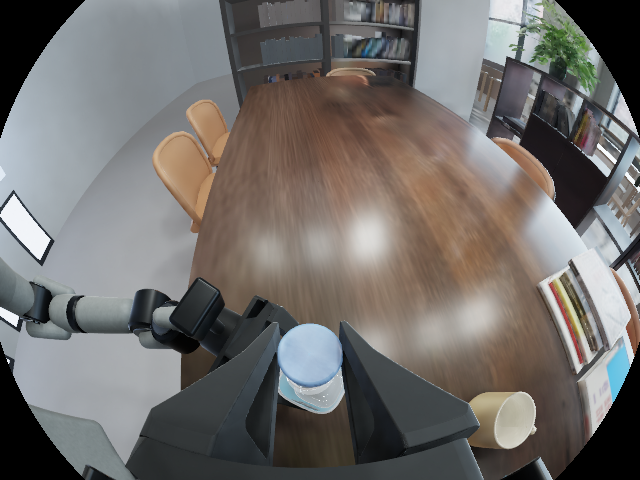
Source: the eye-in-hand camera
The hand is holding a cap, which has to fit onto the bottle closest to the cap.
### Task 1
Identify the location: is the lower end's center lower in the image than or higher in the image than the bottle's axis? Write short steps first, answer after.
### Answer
Lower end at (310, 358), bottle at (307, 368)
Gap along the axis ≈ 20.2 mm
Pushed straight on, it lands at (313, 364)
Its miss has a component of 4.2 px up in the image
Scale that way ≈ 1.59 px/mm
Offset = 4.2 / 1.59 = 2.6 mm
=> Higher
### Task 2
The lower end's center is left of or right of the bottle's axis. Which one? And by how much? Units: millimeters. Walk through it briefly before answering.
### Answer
Lower end at (310, 358), bottle at (307, 368)
Gap along the axis ≈ 20.2 mm
Pushed straight on, it lands at (313, 364)
Its miss has a component of 6.4 px right
Scale that way ≈ 1.68 px/mm
Offset = 6.4 / 1.68 = 3.8 mm
=> Right, 3.8 mm
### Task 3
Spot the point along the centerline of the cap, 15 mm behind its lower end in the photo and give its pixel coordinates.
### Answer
(310, 353)
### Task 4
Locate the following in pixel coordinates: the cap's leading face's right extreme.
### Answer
(340, 358)
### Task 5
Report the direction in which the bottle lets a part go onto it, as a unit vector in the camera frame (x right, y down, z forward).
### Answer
[0.05, 0.63, 0.78]
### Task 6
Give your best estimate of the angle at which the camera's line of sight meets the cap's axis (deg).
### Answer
9°
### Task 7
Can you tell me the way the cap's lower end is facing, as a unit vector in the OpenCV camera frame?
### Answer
[-0.02, 0.63, 0.78]
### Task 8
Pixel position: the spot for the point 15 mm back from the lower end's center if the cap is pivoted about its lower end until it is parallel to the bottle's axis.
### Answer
(307, 353)
